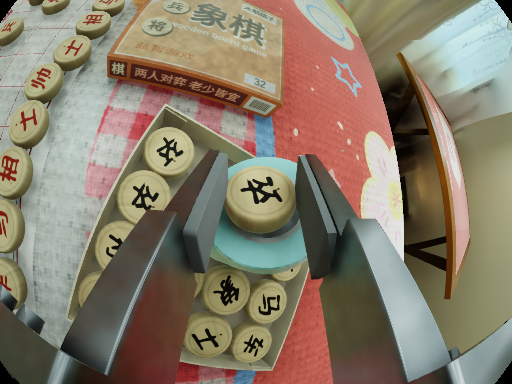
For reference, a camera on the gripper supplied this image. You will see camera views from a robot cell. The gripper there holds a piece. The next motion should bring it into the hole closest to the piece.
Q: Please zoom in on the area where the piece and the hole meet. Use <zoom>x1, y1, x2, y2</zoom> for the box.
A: <zoom>190, 140, 330, 280</zoom>
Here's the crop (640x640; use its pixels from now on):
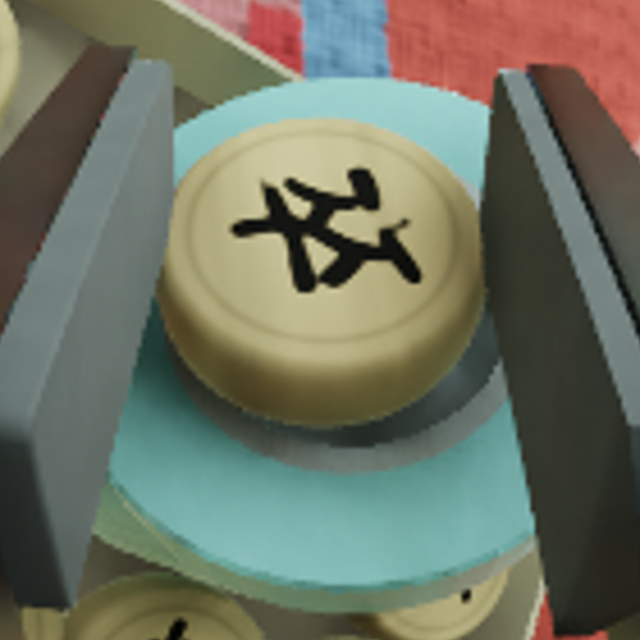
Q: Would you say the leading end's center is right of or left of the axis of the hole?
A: left
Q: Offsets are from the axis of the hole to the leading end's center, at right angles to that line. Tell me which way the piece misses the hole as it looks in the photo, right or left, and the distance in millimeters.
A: Left, 2.9 millimeters
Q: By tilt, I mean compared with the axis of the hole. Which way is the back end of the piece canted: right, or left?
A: It's canted right.
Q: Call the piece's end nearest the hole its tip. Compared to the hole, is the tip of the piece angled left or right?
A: Left.
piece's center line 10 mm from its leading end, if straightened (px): x=314, y=241
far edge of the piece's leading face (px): x=313, y=190
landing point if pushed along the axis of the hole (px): x=319, y=310
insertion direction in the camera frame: [0.05, 0.55, 0.83]
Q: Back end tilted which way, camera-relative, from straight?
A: Away from the camera.
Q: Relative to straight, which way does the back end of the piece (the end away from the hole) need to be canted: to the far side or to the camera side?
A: Camera side
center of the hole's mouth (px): x=349, y=293
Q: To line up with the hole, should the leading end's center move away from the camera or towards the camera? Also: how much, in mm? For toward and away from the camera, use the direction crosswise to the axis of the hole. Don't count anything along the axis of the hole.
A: away, 1.6 mm
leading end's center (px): x=318, y=302
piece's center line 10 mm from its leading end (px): x=323, y=232
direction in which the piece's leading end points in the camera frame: [-0.02, 0.63, 0.78]
